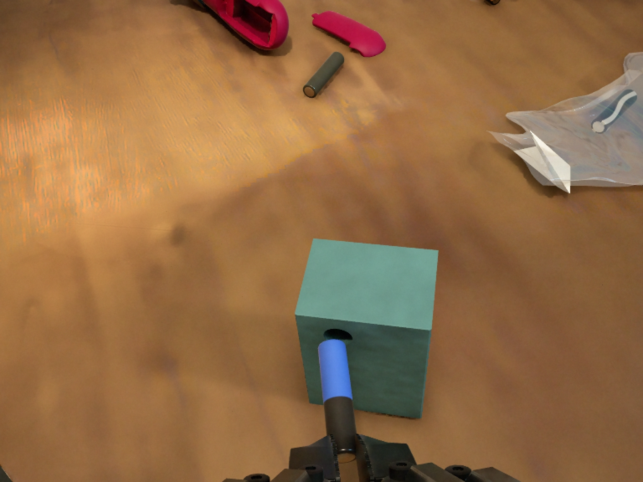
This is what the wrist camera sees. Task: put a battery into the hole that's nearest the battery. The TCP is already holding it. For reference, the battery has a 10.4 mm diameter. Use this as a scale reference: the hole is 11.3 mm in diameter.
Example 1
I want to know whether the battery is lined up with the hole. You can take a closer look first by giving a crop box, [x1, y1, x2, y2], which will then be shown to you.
[240, 280, 410, 450]
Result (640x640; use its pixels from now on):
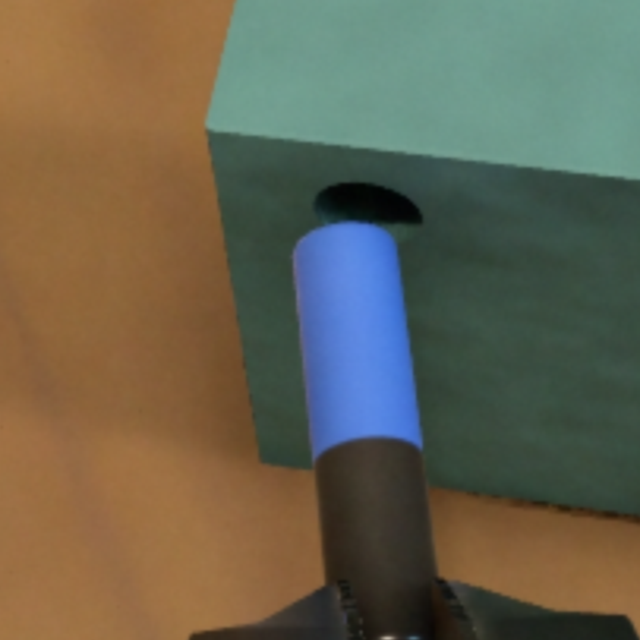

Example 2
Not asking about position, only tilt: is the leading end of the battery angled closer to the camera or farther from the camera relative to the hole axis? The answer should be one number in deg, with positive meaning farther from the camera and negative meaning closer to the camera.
1.5

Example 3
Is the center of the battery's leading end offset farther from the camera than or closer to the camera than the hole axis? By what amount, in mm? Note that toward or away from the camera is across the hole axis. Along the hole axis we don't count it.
closer, 2.5 mm

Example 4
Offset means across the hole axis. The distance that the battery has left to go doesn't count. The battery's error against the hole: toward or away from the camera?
Toward

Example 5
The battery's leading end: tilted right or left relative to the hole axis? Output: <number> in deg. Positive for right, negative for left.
-15.2

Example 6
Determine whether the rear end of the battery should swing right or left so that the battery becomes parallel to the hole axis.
left

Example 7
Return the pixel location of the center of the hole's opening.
(367, 213)

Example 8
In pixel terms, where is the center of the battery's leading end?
(343, 238)

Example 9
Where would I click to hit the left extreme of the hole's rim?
(313, 202)

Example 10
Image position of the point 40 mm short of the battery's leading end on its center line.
(386, 623)

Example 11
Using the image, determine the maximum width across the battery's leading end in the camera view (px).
102 px

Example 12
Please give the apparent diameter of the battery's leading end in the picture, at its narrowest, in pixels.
54 px

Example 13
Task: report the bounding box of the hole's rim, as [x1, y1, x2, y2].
[313, 182, 422, 244]

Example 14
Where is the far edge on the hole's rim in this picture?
(362, 242)

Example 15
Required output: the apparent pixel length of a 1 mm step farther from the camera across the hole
5.2

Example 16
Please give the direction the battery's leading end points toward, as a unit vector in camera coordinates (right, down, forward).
[-0.09, -0.76, 0.65]

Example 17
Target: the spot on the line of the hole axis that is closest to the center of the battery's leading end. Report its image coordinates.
(359, 255)

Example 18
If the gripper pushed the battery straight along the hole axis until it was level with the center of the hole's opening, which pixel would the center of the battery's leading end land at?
(351, 197)
